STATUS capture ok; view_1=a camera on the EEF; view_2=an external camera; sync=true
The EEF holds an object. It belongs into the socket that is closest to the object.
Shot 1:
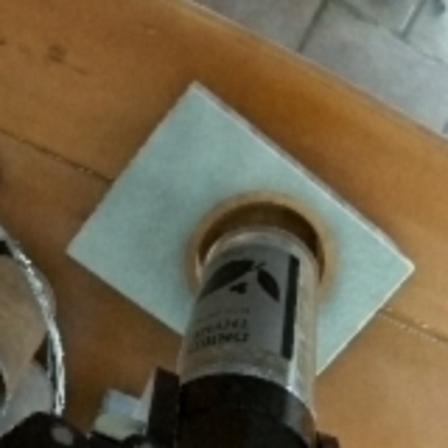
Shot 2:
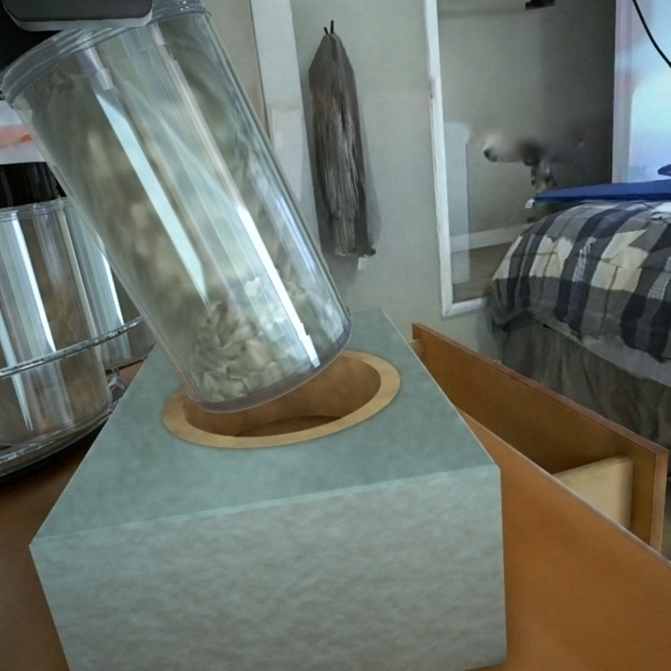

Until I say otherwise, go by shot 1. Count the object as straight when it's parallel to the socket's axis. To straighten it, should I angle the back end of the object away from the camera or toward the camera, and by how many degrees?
Toward the camera, 13.9 degrees
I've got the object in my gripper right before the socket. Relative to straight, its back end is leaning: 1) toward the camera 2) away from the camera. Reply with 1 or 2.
2
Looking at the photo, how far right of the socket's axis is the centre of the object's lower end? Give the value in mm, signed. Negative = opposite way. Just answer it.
-0.4
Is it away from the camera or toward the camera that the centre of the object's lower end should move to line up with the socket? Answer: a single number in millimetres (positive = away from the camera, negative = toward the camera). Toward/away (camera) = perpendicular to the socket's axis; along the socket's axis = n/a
-0.4
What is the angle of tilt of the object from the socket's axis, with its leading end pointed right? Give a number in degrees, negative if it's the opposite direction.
11.5
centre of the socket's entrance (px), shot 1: [260, 264]
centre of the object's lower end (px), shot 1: [261, 272]
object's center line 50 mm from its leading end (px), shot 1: [247, 363]
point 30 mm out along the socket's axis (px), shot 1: [266, 293]
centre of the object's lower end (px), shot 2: [276, 363]
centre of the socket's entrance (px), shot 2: [282, 389]
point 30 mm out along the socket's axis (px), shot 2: [263, 271]
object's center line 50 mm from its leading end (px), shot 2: [173, 171]
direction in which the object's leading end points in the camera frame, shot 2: [0.41, 0.84, 0.36]
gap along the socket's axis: 7.1 mm
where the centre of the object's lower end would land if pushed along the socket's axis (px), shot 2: [280, 389]
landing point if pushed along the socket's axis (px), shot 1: [260, 265]
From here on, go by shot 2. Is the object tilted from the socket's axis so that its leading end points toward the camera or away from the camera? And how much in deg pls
away, 2.4°
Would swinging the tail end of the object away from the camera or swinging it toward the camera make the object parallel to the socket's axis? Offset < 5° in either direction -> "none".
none
